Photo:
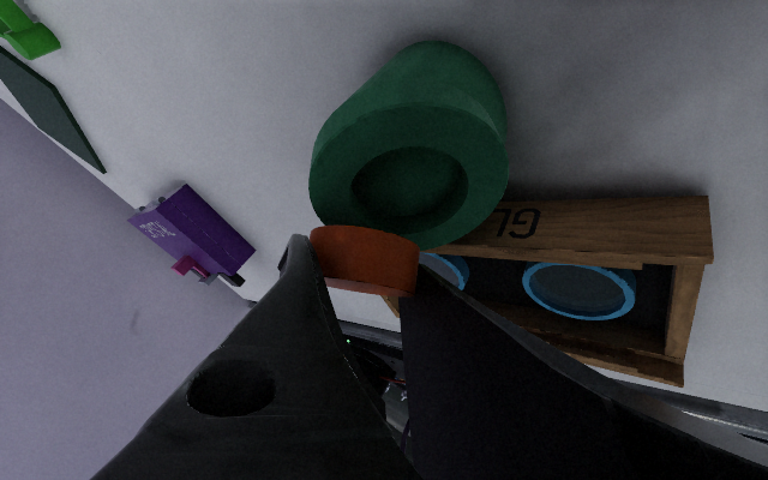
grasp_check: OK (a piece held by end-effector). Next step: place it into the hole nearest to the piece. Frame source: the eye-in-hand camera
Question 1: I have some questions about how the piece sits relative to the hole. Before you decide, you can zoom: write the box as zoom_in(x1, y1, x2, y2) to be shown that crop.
zoom_in(200, 20, 510, 330)
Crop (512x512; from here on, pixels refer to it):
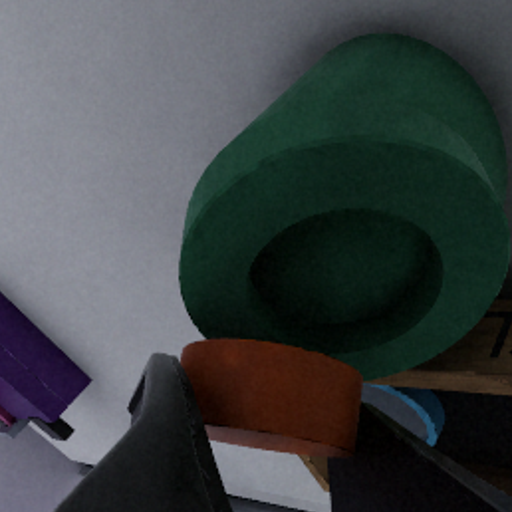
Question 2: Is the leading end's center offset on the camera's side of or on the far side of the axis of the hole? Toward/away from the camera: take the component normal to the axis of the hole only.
far side
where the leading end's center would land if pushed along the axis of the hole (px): [272, 335]
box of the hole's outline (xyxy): [246, 209, 443, 353]
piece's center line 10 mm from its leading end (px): [265, 416]
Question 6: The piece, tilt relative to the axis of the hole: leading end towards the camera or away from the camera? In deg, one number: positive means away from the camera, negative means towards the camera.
-23
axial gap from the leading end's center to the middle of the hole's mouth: 8.6 mm
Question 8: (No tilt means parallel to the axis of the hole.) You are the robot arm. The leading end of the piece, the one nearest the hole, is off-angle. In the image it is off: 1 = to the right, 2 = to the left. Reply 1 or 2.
1
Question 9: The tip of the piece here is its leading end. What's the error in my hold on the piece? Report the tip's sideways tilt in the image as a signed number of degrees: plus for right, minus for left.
13°
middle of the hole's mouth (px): [344, 291]
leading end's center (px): [273, 367]
